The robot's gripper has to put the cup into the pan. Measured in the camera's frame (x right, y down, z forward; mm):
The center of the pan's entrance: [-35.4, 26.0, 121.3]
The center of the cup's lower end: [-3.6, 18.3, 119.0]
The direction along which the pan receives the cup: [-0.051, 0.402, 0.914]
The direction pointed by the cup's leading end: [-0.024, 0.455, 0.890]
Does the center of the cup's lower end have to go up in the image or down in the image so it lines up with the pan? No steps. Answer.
down
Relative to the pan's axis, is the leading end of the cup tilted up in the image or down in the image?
down
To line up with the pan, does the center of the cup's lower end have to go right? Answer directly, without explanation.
no
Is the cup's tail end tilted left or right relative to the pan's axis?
left
